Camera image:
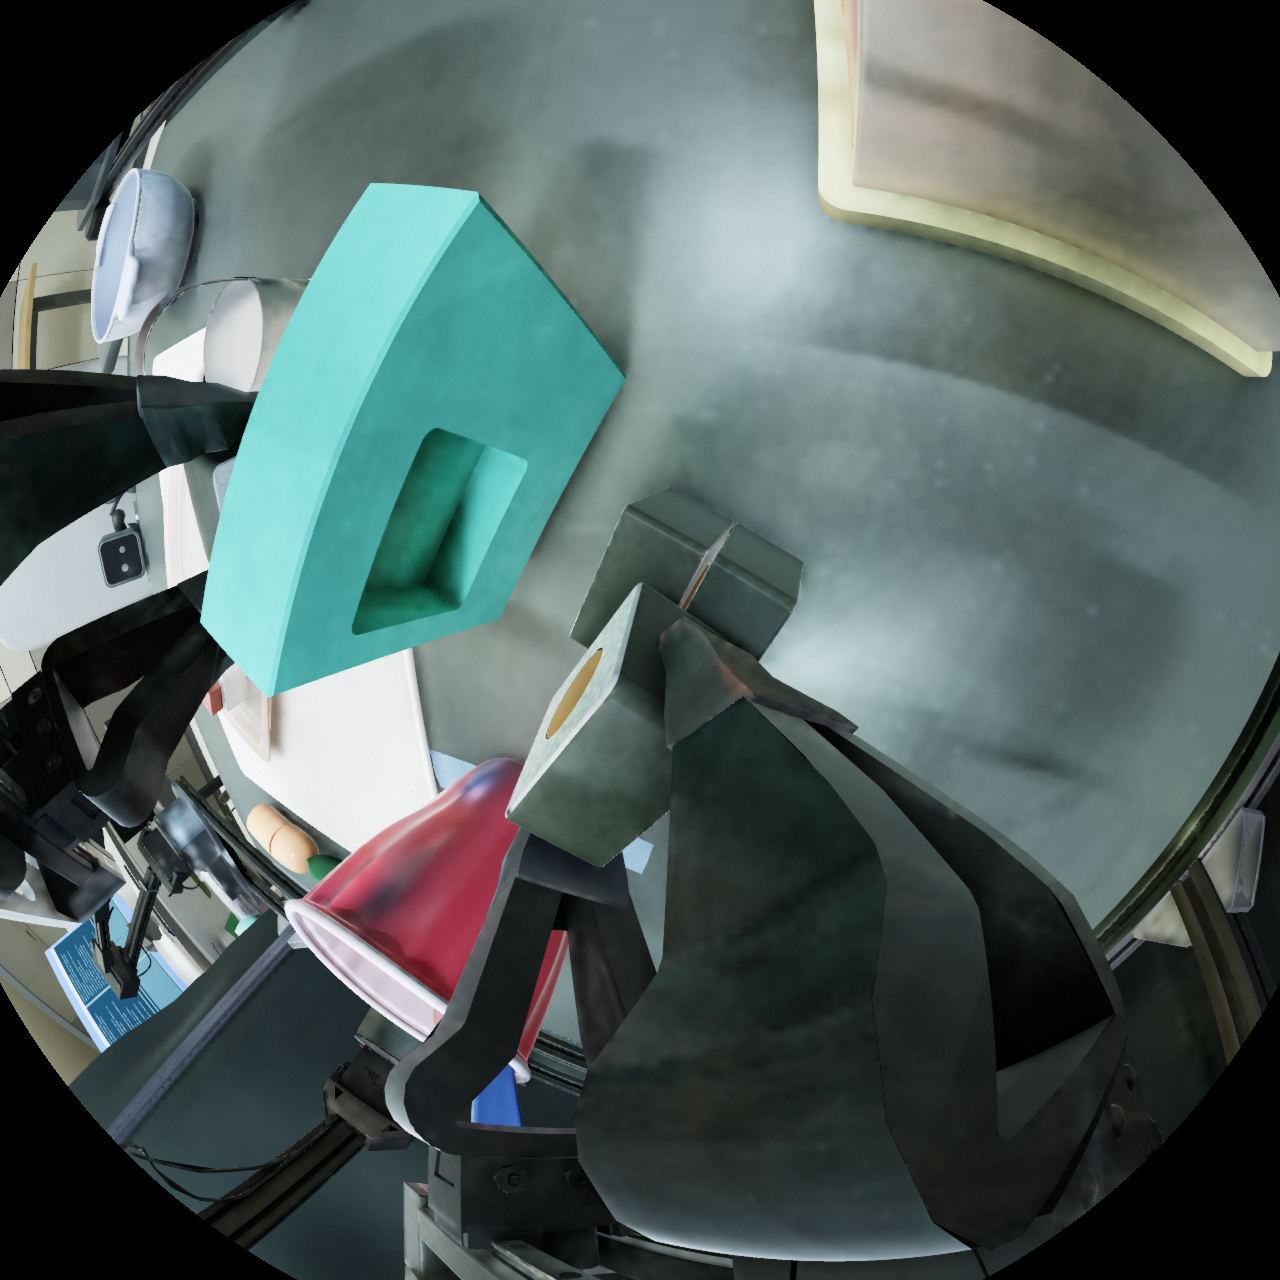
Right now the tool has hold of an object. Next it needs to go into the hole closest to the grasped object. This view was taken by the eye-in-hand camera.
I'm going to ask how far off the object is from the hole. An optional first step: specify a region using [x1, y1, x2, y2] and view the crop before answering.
[100, 250, 790, 940]
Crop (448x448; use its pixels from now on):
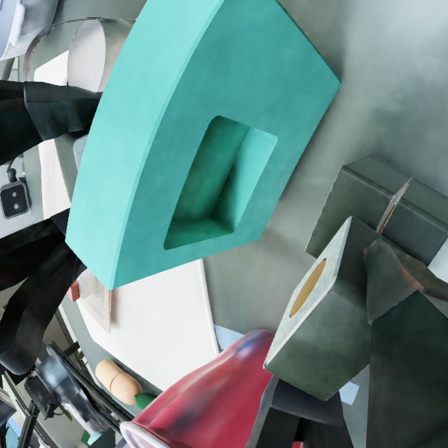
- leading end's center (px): (305, 285)
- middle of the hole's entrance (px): (225, 185)
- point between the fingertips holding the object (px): (347, 297)
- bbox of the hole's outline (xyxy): [160, 113, 280, 251]
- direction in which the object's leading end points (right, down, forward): [-0.82, -0.55, -0.16]
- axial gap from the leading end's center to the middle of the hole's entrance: 37.8 mm
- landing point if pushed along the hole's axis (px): (203, 217)

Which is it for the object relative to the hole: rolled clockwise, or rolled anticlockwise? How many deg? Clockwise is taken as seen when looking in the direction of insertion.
12 deg anticlockwise

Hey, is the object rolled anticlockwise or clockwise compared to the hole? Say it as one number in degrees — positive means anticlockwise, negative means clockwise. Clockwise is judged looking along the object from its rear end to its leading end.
12

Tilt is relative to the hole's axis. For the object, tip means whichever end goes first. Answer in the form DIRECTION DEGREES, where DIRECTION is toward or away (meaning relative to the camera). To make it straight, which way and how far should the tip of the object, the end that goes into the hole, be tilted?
away 14

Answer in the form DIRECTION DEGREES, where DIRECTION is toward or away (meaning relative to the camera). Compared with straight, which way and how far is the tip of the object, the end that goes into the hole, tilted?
toward 14

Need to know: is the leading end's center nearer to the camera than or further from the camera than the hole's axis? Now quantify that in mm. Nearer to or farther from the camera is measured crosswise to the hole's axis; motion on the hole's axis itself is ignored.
0.9 mm nearer
